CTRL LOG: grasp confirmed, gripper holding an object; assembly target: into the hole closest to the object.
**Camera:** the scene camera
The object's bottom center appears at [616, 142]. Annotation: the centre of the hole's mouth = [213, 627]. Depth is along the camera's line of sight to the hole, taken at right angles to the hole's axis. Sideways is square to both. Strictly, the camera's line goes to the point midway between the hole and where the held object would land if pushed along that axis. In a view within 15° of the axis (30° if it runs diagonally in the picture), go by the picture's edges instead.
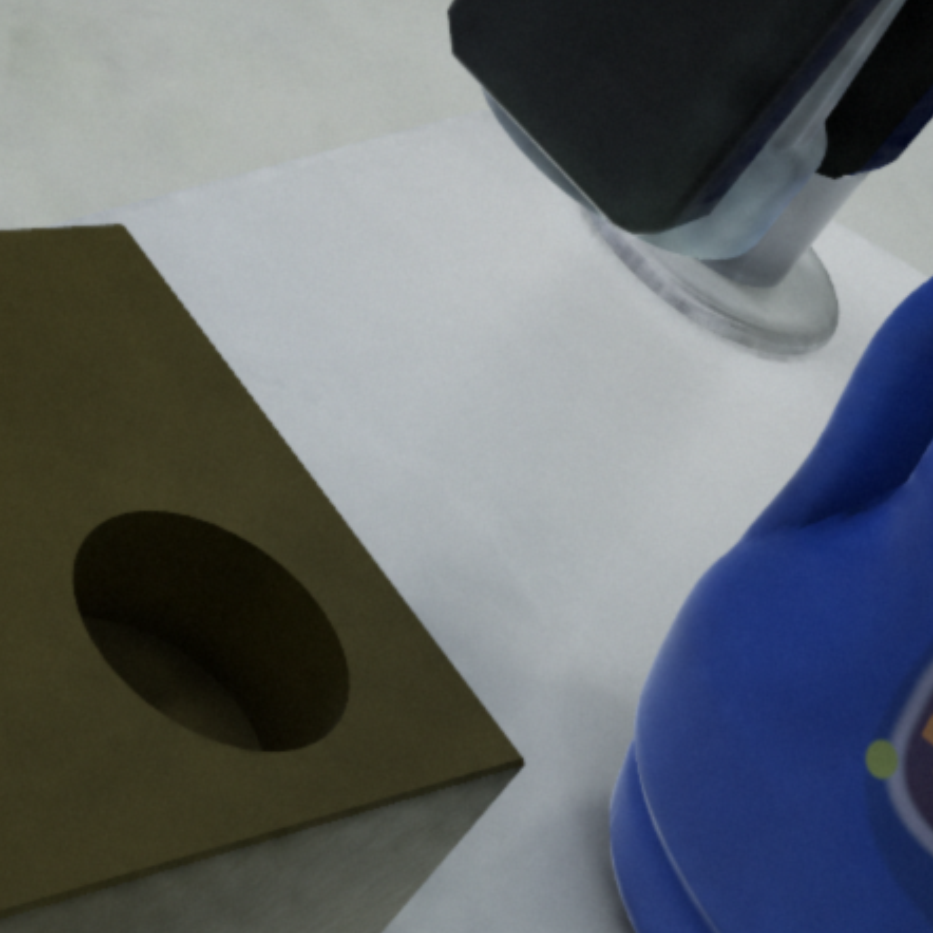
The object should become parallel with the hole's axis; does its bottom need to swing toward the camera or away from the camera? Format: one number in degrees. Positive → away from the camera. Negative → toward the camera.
-0.6

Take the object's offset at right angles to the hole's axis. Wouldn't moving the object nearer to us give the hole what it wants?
No

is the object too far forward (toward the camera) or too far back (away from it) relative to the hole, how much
too far forward, 5 mm
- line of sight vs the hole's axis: 53.0°
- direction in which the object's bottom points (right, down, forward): [-0.51, 0.70, 0.50]
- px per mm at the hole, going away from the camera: 7.3
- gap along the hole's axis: 60 mm
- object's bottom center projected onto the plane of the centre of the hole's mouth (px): [215, 678]
